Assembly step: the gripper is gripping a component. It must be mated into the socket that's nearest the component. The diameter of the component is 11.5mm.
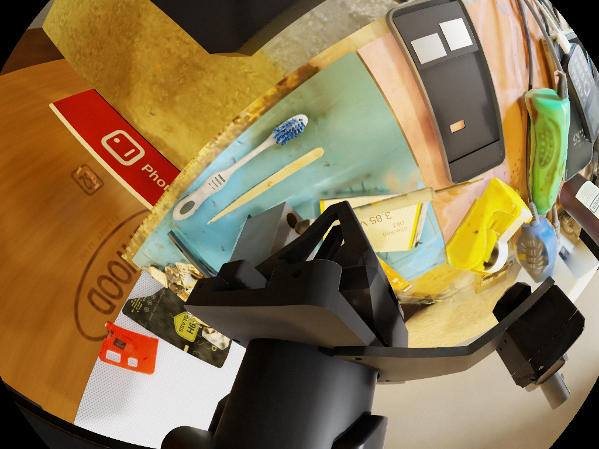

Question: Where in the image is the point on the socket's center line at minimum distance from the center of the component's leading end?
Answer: (292, 220)
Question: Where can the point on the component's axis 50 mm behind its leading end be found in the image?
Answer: (359, 212)
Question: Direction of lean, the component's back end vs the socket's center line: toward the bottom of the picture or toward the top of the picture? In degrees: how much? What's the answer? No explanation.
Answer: down, 4 degrees
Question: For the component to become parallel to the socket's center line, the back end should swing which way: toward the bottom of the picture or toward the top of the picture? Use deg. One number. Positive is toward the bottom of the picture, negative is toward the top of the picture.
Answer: -4
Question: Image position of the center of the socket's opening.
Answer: (292, 220)
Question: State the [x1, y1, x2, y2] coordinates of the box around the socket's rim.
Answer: [286, 212, 297, 228]
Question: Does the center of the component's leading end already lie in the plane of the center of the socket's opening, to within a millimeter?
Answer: yes
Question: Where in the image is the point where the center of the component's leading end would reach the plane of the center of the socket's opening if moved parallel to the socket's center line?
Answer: (297, 229)
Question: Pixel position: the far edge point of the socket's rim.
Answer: (296, 219)
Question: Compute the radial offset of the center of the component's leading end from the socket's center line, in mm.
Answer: 7.9 mm
